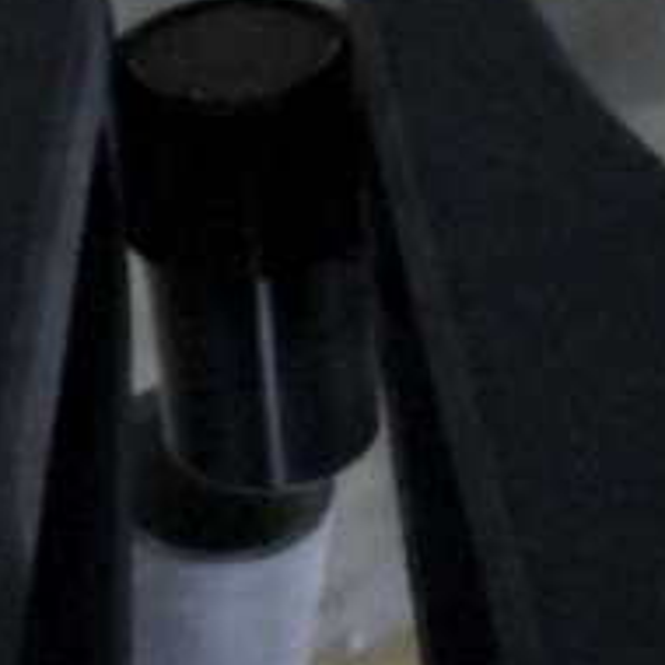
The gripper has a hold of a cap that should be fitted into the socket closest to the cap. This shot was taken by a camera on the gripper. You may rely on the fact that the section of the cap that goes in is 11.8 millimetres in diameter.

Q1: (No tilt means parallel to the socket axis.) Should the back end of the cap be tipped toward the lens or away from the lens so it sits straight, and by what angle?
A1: Toward the lens, 11°
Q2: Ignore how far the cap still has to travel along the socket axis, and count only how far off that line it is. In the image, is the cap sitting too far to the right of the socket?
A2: Yes
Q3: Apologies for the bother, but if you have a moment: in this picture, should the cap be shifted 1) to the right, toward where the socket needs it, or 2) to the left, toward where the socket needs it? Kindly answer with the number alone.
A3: 2
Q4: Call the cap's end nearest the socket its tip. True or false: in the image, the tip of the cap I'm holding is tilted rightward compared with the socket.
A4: True
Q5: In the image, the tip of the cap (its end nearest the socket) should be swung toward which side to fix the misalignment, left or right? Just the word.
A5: left
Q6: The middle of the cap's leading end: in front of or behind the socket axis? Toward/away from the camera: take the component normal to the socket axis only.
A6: in front
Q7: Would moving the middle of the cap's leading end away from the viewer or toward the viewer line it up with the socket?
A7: away
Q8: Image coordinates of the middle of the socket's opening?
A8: (210, 468)
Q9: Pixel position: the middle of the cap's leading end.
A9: (274, 431)
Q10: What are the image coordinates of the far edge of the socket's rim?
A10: (220, 390)
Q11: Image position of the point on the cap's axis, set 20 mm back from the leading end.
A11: (240, 112)
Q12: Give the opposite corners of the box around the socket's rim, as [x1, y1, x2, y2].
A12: [103, 390, 318, 550]
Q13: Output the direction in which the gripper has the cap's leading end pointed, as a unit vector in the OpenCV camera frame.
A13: [0.12, 0.85, 0.52]
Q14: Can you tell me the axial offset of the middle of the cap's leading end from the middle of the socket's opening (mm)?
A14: 5 mm
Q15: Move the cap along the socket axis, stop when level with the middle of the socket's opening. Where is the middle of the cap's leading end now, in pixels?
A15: (266, 493)
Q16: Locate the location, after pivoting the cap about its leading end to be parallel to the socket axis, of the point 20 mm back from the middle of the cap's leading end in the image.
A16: (309, 157)
